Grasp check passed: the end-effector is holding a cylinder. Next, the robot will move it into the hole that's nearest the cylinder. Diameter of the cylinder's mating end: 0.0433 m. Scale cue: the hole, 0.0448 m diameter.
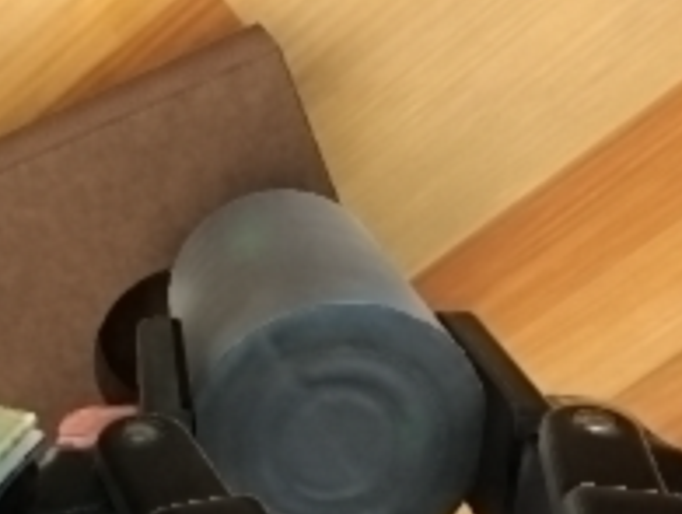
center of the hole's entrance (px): (197, 361)
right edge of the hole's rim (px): (298, 339)
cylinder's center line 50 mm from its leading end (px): (322, 408)
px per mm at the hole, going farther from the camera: 4.2
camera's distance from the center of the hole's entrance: 22.1 cm
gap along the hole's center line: 12.3 mm
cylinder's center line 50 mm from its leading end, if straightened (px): (317, 414)
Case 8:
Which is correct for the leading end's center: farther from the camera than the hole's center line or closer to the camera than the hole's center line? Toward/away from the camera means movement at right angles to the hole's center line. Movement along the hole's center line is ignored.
closer
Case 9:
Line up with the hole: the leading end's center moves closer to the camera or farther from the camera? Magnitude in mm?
farther, 16.5 mm
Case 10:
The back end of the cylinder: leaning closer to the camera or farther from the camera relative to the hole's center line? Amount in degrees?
closer, 1.0°
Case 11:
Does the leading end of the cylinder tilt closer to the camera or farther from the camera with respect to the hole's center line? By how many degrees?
farther, 1.0°
